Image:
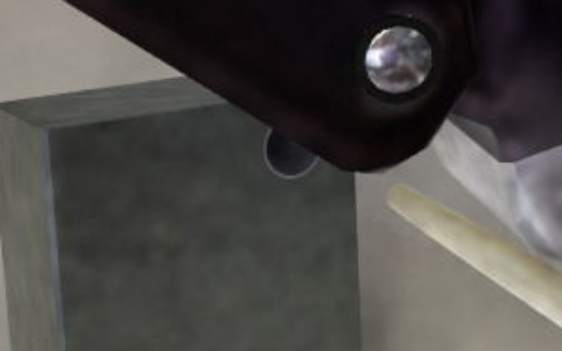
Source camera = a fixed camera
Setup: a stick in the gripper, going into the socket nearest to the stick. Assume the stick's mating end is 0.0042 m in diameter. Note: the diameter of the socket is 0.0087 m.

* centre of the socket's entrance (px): (292, 146)
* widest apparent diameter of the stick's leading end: 27 px
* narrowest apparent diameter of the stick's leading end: 25 px
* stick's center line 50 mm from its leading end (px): (539, 286)
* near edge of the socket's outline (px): (268, 136)
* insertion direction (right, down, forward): [-0.43, -0.21, 0.88]
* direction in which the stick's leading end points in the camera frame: [-0.22, -0.21, 0.95]
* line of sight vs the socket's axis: 30 deg
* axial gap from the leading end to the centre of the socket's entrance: 29 mm
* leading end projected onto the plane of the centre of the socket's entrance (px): (296, 156)
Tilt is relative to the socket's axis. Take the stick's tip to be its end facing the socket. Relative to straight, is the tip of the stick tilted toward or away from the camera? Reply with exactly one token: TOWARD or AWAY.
AWAY
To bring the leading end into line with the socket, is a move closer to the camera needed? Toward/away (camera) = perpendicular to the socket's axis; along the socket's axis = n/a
yes
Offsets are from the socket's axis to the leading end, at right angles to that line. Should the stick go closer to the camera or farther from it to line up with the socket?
Closer
